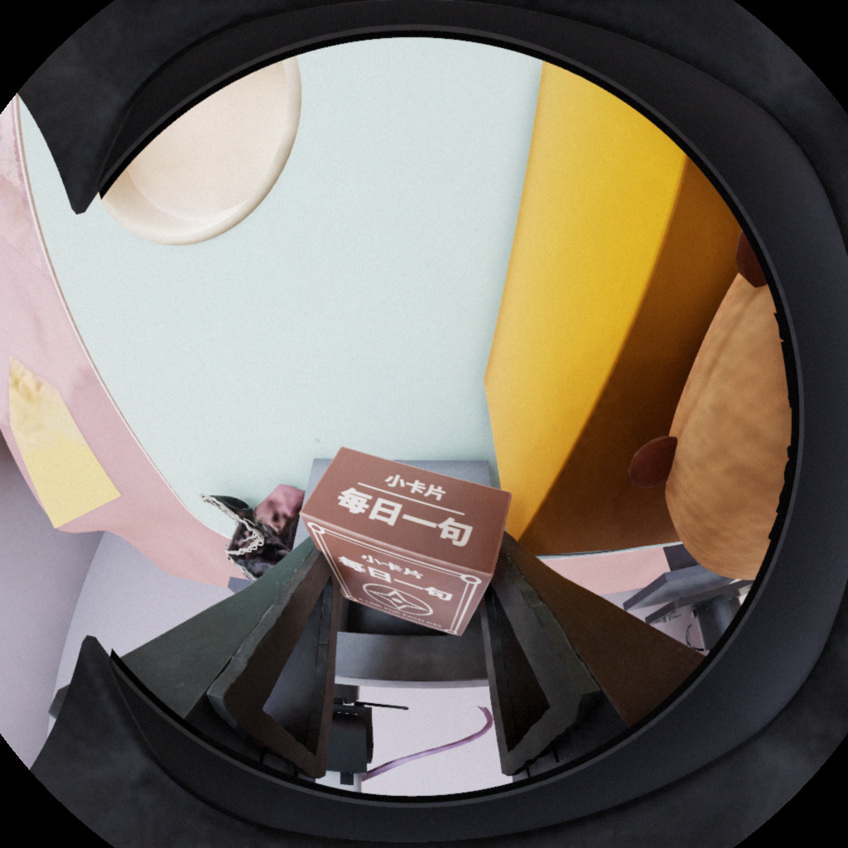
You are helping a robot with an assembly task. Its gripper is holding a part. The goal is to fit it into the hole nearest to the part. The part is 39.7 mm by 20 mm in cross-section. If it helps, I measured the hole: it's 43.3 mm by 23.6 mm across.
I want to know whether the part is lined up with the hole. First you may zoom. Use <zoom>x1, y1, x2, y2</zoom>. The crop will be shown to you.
<zoom>230, 460, 480, 710</zoom>
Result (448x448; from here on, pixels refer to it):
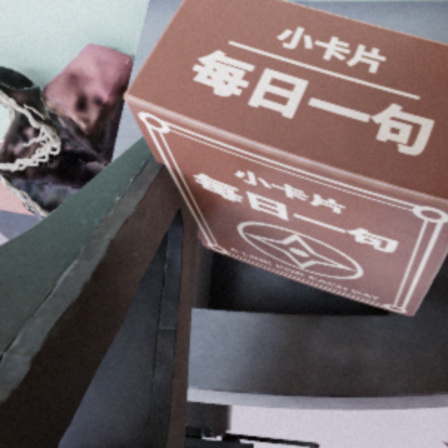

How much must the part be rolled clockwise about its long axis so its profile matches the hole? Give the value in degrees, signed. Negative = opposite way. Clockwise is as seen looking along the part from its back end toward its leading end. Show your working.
Across its leading end, its midline runs from [225, 202] to [428, 268]
Matched to the hole, that would run from [216, 232] to [432, 236]
So it's rolled about 18° clockwise
Final answer: -18

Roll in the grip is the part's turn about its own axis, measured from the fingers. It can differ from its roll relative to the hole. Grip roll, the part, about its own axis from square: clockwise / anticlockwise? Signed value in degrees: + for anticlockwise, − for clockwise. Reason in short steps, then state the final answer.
Across its leading end, its midline runs from [225, 202] to [428, 268]
Square in the fingers, that would run from [216, 236] to [432, 232]
So it's rolled about 21° clockwise
Final answer: -21
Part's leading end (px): [324, 236]
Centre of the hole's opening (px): [289, 259]
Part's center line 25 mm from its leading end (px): [321, 185]
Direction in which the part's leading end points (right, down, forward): [-0.01, 0.71, 0.71]
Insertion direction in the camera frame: [-0.01, 0.71, 0.71]
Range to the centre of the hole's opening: 13.7 cm
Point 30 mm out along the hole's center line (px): [276, 207]
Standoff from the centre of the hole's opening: 14.5 mm
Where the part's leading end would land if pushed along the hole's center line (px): [325, 258]
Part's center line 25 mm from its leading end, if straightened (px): [320, 184]
